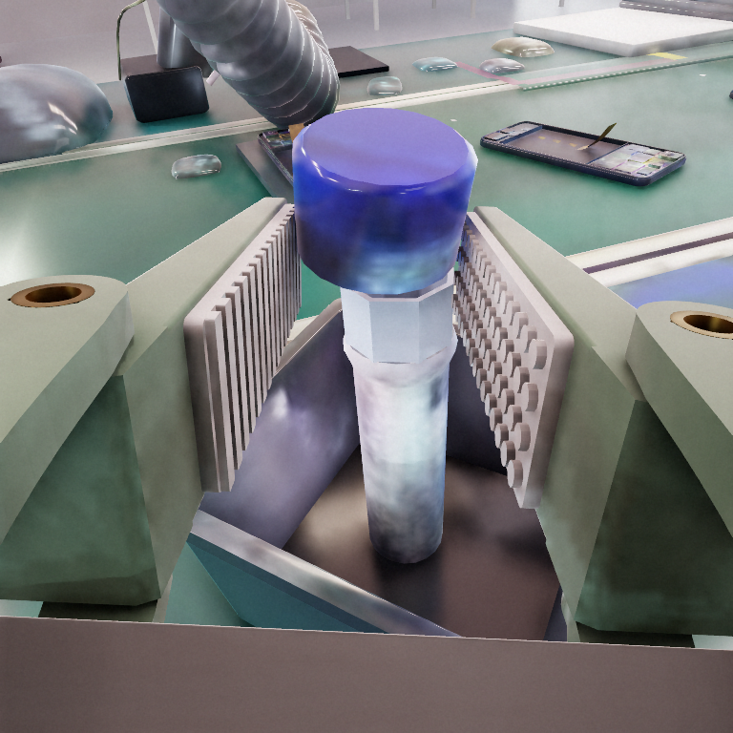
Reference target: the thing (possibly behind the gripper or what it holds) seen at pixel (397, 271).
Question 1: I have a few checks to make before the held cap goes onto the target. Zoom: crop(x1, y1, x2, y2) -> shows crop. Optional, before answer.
crop(190, 60, 600, 470)
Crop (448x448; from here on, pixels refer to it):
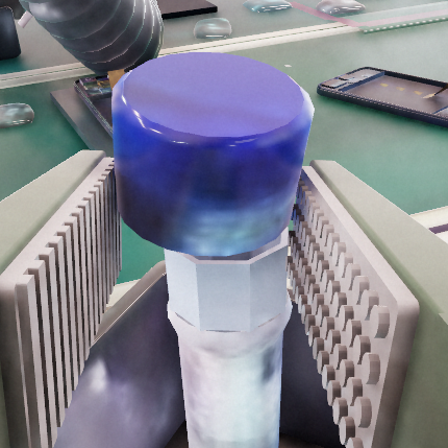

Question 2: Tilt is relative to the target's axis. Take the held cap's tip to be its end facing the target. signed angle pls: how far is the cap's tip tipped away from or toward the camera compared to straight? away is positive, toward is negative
+8°

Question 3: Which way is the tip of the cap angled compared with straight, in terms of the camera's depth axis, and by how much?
Away from the camera, 8°

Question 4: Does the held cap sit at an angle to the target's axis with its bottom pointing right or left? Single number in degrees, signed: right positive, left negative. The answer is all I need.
-7

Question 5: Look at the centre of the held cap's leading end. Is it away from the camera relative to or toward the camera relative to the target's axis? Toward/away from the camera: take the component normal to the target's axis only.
toward

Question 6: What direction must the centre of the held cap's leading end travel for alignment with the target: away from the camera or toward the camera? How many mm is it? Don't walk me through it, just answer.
away, 11.6 mm
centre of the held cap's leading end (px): [204, 198]
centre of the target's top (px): [226, 231]
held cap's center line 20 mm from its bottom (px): [213, 99]
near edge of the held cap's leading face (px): [203, 256]
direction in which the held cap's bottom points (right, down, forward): [-0.06, 0.68, 0.73]
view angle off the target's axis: 61°
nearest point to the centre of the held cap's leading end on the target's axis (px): [225, 172]
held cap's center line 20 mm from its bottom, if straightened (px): [198, 92]
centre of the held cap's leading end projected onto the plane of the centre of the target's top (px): [207, 260]
